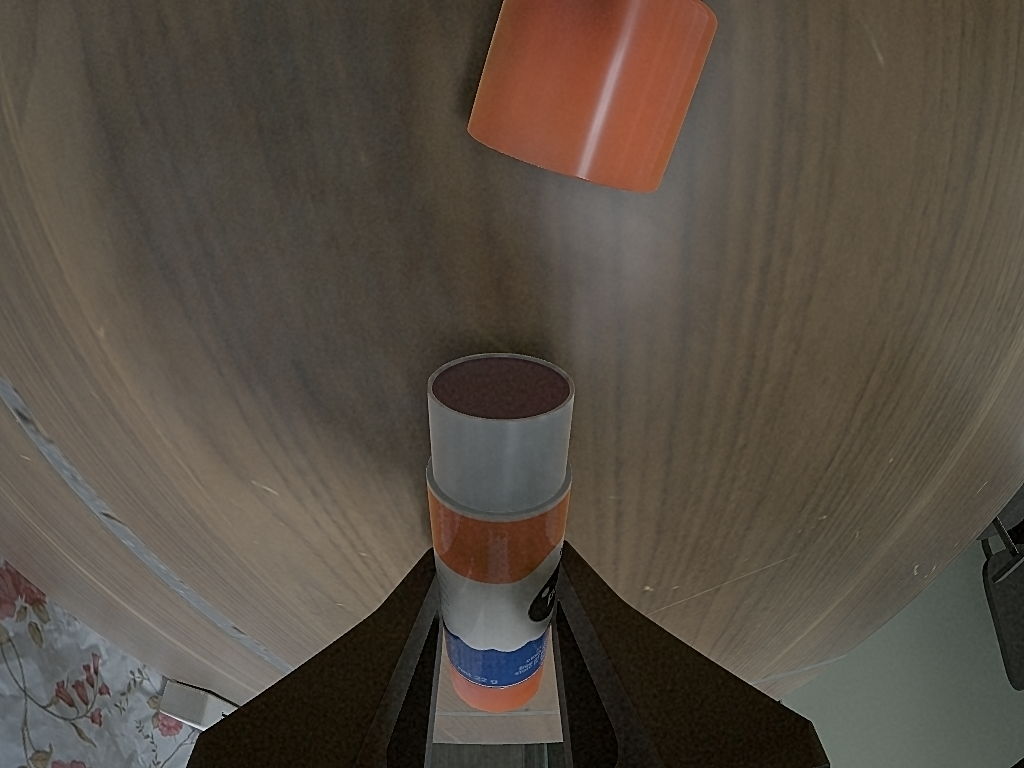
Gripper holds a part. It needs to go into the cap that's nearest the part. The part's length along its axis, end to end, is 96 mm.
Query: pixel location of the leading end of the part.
(501, 382)
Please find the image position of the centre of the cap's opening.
(564, 153)
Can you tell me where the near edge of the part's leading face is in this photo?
(485, 420)
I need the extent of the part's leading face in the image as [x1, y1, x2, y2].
[427, 352, 574, 421]
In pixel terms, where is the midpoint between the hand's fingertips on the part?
(497, 563)
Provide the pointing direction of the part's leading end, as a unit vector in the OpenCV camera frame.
[0.03, -0.89, -0.46]
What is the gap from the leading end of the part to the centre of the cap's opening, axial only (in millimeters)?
37.1
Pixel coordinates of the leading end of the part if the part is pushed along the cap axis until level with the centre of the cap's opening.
(572, 163)
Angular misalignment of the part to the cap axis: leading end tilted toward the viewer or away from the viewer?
away
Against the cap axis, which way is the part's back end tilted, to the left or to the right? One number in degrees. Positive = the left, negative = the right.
-15
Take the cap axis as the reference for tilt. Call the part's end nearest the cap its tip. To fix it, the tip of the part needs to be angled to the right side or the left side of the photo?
It needs to be angled to the right side.
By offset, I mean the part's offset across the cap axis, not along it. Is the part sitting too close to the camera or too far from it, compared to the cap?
Too close
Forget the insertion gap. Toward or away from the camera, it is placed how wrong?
Too much toward the camera
